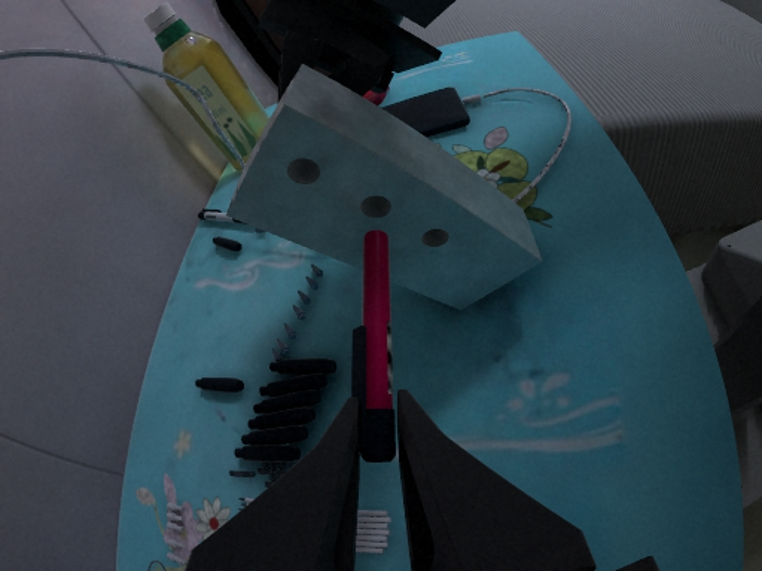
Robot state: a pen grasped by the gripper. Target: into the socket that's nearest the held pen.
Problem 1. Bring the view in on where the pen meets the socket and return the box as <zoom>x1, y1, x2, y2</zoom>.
<zoom>290, 160, 450, 320</zoom>
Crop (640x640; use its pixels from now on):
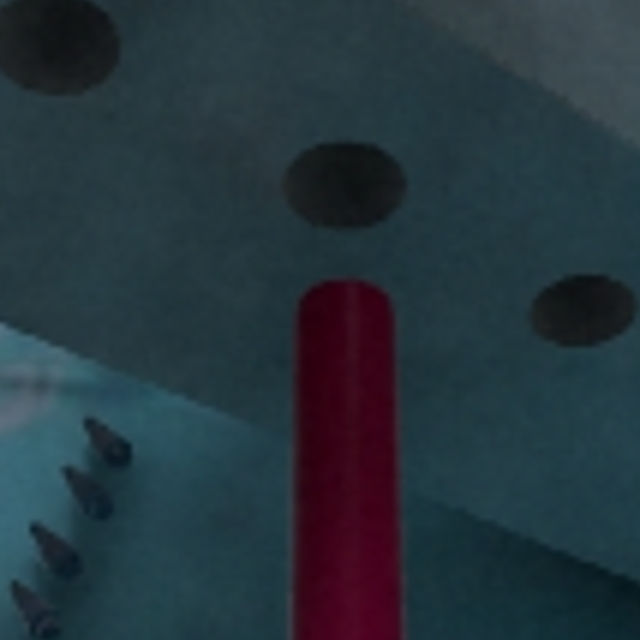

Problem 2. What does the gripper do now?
Swing the pen's back end 7.0° toward the camera, pivoting on its leading end. Shift the pen 3.9 mm toward the camera. Then push it straight in.

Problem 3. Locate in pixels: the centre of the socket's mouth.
[344, 186]

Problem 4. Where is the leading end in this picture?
[344, 305]

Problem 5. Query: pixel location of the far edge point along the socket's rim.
[345, 230]

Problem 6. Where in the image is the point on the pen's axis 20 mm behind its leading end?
[346, 484]

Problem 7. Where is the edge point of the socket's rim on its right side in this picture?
[407, 186]

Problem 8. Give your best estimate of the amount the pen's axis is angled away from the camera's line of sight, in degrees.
55.2°

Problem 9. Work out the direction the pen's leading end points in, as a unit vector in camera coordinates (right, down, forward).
[-0.01, -0.89, 0.45]

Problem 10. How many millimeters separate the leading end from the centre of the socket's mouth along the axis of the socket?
13.0 mm

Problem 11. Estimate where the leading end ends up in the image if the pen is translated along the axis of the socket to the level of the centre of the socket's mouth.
[343, 213]

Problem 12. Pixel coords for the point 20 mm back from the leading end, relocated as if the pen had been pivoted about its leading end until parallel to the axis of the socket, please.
[347, 470]
